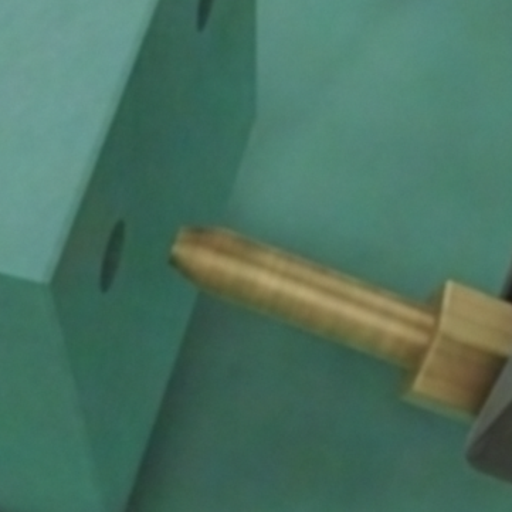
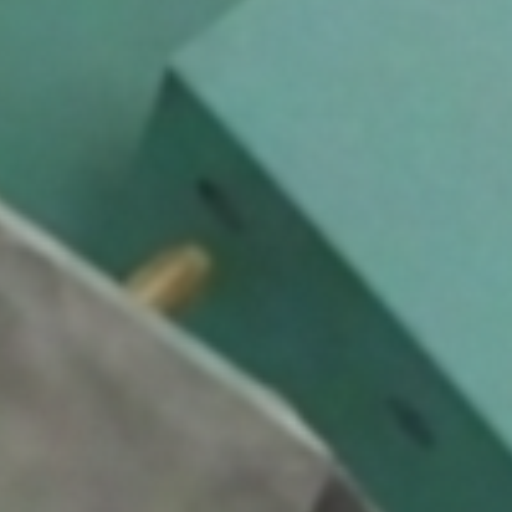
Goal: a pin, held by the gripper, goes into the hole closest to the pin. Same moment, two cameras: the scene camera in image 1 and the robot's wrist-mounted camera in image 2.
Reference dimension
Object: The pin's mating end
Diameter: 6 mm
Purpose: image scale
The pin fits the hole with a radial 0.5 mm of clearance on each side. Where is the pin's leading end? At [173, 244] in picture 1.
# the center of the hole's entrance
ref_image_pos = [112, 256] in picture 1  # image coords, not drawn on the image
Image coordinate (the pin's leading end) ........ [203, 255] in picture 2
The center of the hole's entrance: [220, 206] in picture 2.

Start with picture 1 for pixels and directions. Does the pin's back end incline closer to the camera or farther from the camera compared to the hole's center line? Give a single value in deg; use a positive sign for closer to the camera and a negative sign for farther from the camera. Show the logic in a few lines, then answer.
If it were straight, the pin would be seen about 80° from end-on
It's seen about 92° from end-on
Its back end leans 92 - 80 = 12° farther from the camera, so its leading end points closer to the camera
So: -12
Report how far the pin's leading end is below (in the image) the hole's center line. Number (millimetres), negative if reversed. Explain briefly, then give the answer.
Leading end at [173, 244], hole at [112, 256]
Gap along the axis ≈ 4.9 mm
Pushed straight in, it lands at [122, 232]
Its miss has a component of 25.9 px up in the image
Scale that way ≈ 11.03 px/mm
Offset = 25.9 / 11.03 = 2.3 mm
So: -2.3
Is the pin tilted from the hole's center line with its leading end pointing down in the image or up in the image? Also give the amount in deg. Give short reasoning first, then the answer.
Leading end at [173, 244]
30 mm back along its center line: [475, 359]
If it were straight, that would be at [496, 325]
The difference has a component of 38.5 px down in the image
At about 10.98 px/mm, that's 38.5 / 10.98 = 3.5 mm
Its back end leans asin(3.5 / 30) = 7° that way, so its leading end points up in the image
So: 7° up
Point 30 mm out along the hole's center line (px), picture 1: [436, 337]
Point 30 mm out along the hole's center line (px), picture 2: [0, 386]
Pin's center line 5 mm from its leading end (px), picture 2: [166, 287]
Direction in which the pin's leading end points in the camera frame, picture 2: [0.76, -0.65, -0.07]
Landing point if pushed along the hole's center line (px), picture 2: [237, 227]
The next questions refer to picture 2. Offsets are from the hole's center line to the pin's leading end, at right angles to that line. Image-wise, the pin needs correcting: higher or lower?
Higher
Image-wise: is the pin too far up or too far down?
Too far down
